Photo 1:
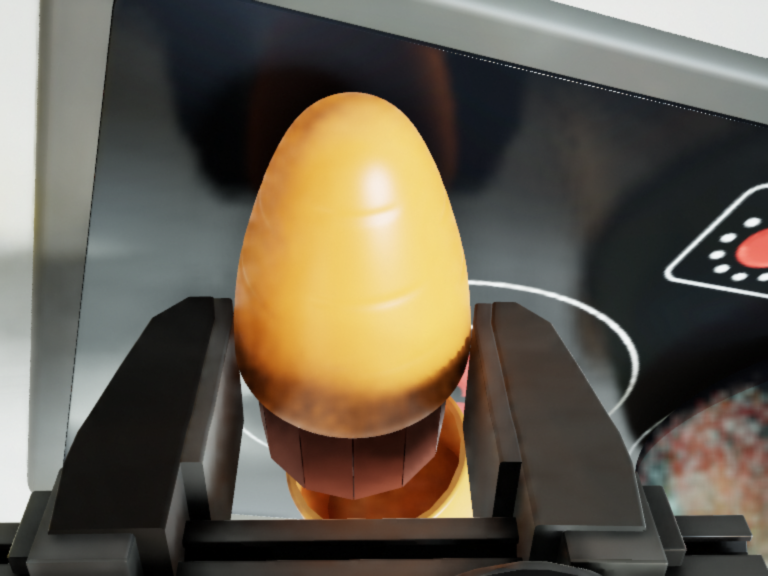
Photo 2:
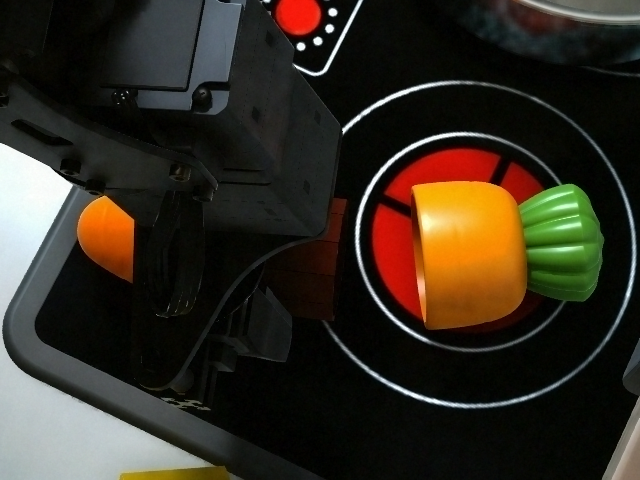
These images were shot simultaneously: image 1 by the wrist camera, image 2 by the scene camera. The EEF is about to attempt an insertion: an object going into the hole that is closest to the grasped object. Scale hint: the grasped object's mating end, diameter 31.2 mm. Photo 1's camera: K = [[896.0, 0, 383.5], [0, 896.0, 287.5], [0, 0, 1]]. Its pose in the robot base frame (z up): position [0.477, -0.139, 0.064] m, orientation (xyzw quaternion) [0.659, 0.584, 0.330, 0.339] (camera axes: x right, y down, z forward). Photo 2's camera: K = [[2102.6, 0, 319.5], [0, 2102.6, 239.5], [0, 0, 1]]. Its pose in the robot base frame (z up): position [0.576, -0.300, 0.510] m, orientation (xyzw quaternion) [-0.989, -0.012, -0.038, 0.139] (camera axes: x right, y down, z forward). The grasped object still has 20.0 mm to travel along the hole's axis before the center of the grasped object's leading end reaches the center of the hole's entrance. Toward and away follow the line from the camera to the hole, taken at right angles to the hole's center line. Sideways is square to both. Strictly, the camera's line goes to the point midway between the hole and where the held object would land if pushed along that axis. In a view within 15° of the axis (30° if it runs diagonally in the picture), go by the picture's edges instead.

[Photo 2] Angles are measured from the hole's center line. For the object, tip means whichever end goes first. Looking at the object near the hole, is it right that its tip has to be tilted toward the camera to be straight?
No
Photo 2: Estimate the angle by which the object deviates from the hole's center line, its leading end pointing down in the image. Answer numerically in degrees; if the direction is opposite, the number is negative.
13
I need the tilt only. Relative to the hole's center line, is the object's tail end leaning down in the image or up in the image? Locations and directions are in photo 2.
up
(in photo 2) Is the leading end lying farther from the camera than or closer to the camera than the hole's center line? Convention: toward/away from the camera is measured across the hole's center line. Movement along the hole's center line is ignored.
closer
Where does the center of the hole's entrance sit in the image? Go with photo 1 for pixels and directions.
(375, 450)
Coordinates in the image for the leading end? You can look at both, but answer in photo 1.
(353, 416)
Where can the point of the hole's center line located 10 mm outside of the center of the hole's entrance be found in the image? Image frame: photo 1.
(364, 425)
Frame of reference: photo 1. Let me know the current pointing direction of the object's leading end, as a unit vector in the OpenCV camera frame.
[-0.03, 0.64, 0.77]
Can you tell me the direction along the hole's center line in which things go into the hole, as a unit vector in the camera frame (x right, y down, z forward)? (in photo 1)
[0.21, 0.61, 0.76]
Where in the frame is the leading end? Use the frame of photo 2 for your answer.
(341, 260)
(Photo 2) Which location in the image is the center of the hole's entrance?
(418, 258)
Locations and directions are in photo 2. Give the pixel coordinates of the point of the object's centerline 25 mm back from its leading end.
(244, 247)
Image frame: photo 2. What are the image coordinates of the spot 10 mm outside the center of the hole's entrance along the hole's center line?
(380, 261)
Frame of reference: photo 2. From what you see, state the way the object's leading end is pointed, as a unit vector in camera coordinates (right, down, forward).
[0.99, 0.13, -0.07]
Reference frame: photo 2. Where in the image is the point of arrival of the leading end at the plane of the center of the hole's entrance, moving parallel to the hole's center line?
(419, 252)
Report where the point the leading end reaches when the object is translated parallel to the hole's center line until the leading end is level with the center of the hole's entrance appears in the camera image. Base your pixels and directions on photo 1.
(377, 468)
